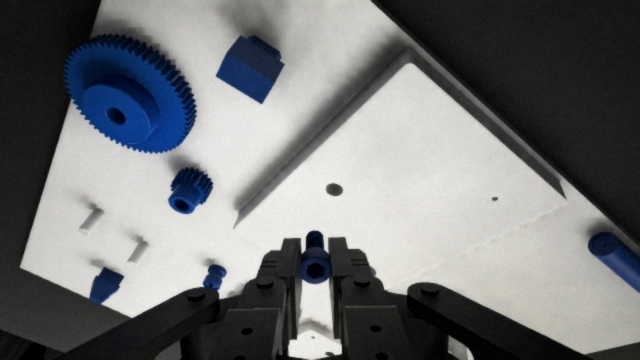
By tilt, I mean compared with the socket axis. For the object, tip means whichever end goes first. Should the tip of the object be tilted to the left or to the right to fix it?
The tip should be tilted to the right.

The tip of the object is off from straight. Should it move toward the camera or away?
toward

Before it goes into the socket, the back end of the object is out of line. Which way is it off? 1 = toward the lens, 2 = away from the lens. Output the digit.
1

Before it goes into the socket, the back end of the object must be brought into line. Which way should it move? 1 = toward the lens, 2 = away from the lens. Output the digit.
2

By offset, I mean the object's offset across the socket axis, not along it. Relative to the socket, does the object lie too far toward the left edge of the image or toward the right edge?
It lies too far toward the left edge.

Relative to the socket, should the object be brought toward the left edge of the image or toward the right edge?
It should be brought toward the right edge.

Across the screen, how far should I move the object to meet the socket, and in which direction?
4.3 mm to the right
